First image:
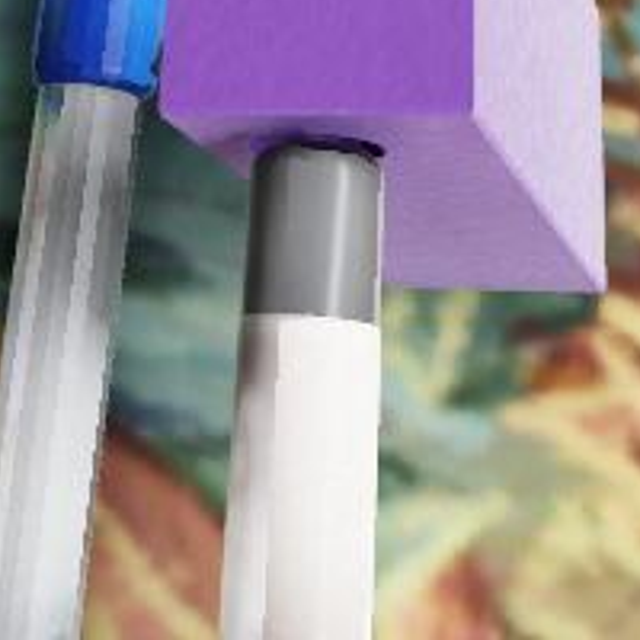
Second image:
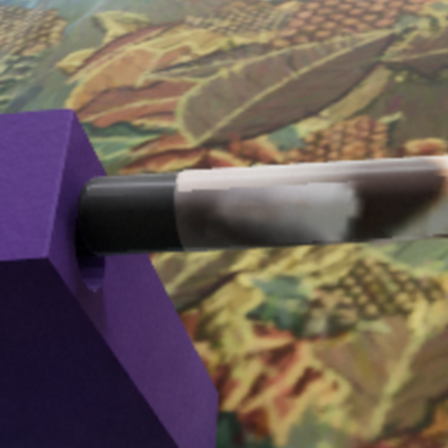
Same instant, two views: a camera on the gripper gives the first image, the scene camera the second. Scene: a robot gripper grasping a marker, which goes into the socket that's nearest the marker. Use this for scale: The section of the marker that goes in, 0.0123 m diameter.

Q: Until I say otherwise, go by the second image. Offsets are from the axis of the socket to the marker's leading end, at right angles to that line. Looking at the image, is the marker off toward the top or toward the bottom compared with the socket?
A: It's off toward the top of the image.

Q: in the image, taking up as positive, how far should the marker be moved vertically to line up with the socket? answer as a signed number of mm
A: -4.8 mm

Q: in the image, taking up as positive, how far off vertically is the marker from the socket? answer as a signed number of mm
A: +4.8 mm

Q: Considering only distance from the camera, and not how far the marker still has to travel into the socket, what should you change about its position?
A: Move it farther from the camera
